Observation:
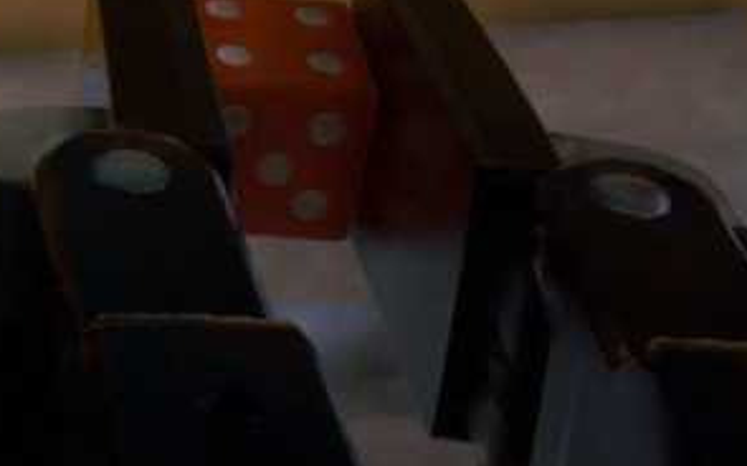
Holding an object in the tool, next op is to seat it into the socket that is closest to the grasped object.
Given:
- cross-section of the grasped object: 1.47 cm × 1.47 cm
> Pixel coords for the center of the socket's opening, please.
[346, 358]

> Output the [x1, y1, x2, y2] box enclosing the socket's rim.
[238, 297, 463, 424]

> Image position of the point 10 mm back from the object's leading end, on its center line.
[265, 86]

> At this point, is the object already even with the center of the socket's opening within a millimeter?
No

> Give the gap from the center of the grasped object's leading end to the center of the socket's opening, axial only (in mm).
16.7

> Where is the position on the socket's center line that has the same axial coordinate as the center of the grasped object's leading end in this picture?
[348, 192]

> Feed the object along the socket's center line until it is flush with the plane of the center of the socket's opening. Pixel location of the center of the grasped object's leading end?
[248, 351]

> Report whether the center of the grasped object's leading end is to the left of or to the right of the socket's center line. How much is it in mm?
8.3 mm left

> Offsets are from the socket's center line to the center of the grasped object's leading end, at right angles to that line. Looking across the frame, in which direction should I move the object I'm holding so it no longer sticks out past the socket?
To the right.

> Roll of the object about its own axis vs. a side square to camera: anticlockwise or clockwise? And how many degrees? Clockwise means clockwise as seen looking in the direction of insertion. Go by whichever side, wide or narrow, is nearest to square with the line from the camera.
13° anticlockwise

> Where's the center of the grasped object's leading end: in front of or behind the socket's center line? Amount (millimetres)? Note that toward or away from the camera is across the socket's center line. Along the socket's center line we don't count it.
0.4 mm behind

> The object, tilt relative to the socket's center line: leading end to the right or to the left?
Left

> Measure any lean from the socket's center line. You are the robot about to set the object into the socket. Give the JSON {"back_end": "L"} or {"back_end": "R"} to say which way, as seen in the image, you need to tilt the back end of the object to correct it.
{"back_end": "L"}

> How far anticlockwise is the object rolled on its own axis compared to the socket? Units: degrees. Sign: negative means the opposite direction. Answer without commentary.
0

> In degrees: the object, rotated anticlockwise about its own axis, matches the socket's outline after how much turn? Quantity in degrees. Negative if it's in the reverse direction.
0

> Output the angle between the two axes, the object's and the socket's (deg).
9
